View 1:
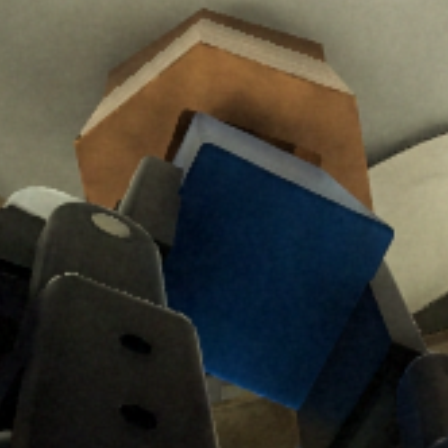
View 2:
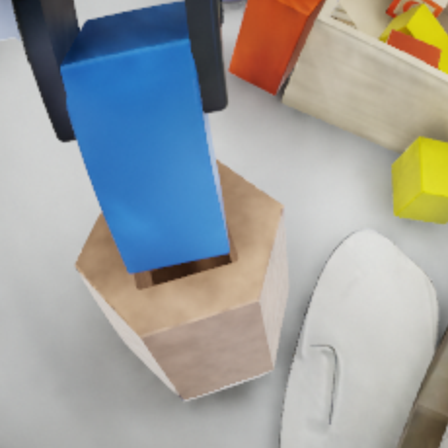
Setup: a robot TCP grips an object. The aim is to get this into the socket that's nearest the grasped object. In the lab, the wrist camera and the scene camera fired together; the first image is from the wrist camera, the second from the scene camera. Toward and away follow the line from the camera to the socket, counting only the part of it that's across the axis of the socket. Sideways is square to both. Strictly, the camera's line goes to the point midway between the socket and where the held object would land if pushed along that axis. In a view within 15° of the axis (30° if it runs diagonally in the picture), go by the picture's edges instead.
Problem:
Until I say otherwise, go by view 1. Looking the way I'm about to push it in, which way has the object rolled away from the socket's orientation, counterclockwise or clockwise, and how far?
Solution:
Clockwise, 7°.
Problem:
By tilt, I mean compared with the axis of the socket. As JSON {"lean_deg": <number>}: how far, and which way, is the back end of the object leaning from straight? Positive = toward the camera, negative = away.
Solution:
{"lean_deg": 8}
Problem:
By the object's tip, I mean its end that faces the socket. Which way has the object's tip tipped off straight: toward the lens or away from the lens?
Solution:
Away from the lens, by 8°.
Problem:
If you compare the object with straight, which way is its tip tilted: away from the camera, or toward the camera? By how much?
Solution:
Away from the camera, 8 degrees
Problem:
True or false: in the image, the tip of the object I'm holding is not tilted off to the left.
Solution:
False
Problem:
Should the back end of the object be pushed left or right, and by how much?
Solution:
Left, 2°
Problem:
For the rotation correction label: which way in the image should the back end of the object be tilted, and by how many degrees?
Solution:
Left, 2°
